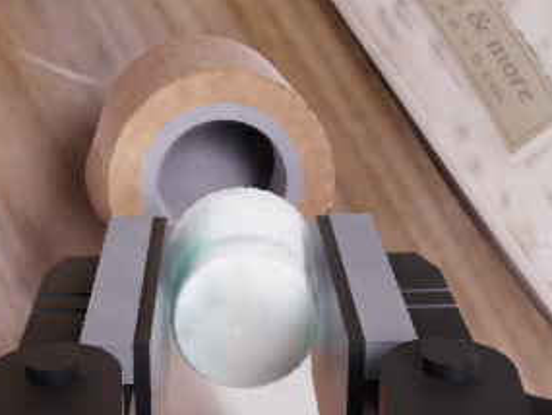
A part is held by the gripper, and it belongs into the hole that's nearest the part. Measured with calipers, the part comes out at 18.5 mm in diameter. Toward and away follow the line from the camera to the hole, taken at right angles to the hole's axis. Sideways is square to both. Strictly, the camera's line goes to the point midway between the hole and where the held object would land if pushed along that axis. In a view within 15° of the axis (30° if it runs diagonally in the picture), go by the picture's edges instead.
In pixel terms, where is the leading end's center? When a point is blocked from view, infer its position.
(241, 258)
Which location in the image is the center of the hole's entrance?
(221, 184)
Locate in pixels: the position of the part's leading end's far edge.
(269, 323)
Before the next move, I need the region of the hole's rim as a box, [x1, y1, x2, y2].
[155, 119, 287, 247]
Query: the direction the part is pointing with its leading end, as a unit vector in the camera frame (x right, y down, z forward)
[-0.03, -0.24, 0.97]
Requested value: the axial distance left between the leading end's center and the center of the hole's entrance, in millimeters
32.9
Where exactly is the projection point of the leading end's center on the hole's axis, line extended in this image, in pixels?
(253, 255)
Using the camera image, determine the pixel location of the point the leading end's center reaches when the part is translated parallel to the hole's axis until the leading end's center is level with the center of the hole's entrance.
(211, 186)
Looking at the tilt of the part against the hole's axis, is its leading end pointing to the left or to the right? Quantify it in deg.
7 degrees right
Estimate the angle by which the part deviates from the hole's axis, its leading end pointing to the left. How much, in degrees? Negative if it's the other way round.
-7
